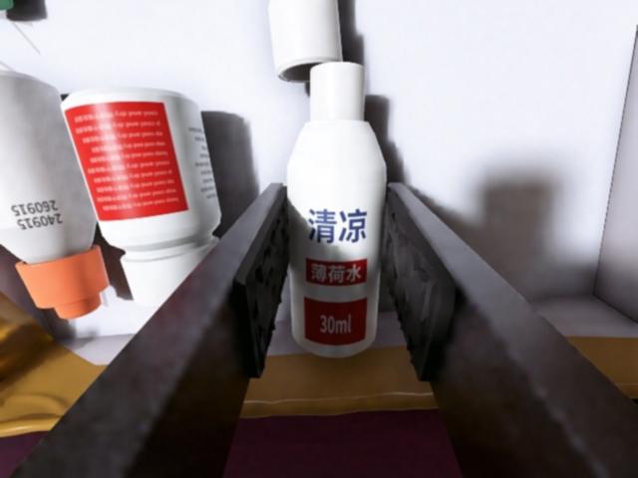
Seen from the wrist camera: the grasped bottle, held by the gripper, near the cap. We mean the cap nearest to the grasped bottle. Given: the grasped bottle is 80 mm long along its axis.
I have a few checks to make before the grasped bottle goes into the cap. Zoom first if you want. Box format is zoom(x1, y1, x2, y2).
zoom(170, 0, 440, 270)
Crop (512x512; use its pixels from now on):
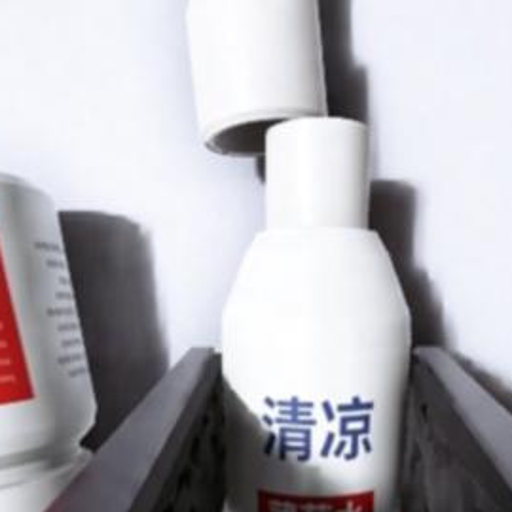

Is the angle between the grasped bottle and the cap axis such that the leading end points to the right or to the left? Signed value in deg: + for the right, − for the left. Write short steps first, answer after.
Leading end at (318, 132)
50 mm back along its center line: (312, 475)
If it were straight, that would be at (344, 477)
The difference has a component of 31.2 px to the left
At about 6.15 px/mm, that's 31.2 / 6.15 = 5.1 mm
Its rear end leans asin(5.1 / 50) = 6° that way, so its leading end points to the right
Answer: 6

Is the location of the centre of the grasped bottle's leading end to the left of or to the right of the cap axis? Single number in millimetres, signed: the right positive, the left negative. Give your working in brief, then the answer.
Leading end at (318, 132), cap at (264, 138)
Gap along the axis ≈ 1.3 mm
Pushed straight in, it lands at (317, 121)
Its miss has a component of 54.1 px to the right
Scale that way ≈ 7.13 px/mm
Offset = 54.1 / 7.13 = 7.6 mm
Answer: 7.6

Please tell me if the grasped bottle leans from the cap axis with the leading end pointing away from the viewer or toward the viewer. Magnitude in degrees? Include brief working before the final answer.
Leading end at (318, 132)
50 mm back along its center line: (312, 475)
If it were straight, that would be at (344, 477)
The difference has a component of 2.4 px away from the viewer
At about 1.92 px/mm, that's 2.4 / 1.92 = 1.2 mm
Its rear end leans asin(1.2 / 50) = 1° that way, so its leading end points toward the viewer
Answer: Toward, 1°

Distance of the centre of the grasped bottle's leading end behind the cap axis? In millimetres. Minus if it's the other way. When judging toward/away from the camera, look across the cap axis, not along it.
-4.6

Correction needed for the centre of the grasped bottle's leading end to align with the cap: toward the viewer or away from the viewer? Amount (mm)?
Away, 4.6 mm

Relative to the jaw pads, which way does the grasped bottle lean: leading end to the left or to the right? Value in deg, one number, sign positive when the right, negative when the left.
0

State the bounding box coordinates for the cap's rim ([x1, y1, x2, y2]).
[214, 120, 314, 154]

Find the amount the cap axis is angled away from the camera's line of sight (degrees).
75°

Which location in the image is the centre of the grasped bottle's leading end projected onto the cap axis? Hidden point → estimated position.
(265, 148)
